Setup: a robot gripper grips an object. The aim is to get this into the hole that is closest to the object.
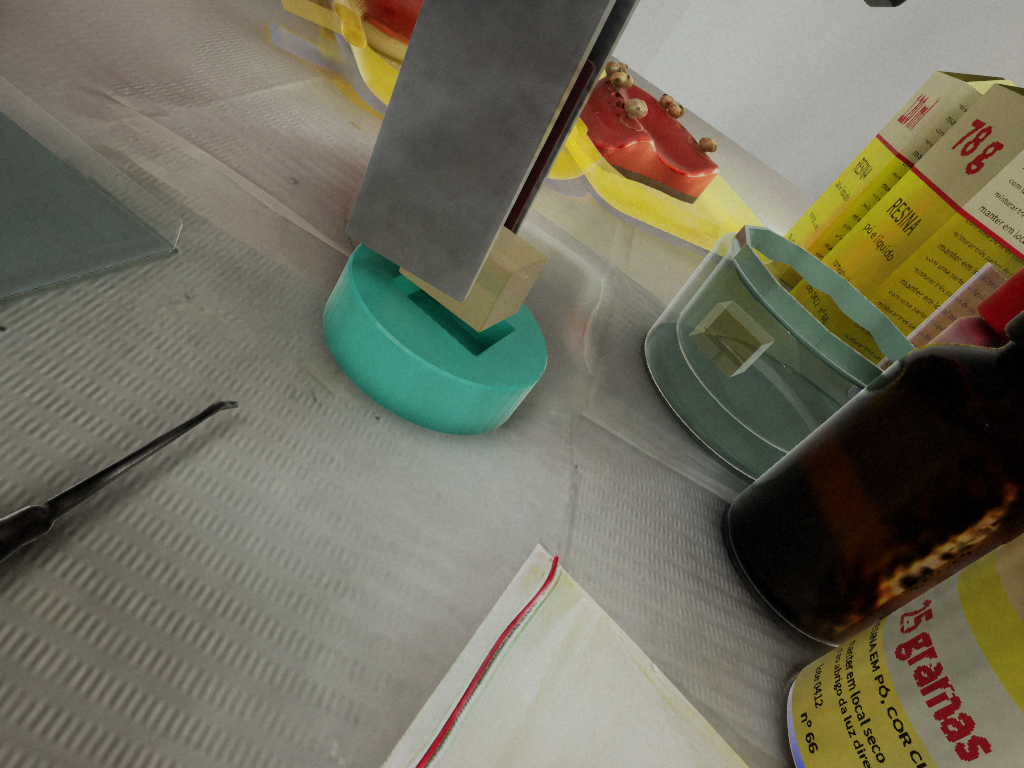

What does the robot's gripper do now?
Swing the object's rear end 6 deg right, pivoting on its lower end. Roll it 2 deg counterclockwise, as seen from its rear end. Shift the object 0.10 cm away from the camera. Then push it straight in.
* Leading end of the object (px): (459, 293)
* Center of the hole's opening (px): (455, 306)
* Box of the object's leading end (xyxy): [397, 256, 518, 334]
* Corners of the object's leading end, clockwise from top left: (397, 271), (442, 256), (518, 313), (478, 334)
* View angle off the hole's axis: 60 deg
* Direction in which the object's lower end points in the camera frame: [-0.44, 0.73, 0.52]
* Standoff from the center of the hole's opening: 0.36 cm
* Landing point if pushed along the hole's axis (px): (451, 306)
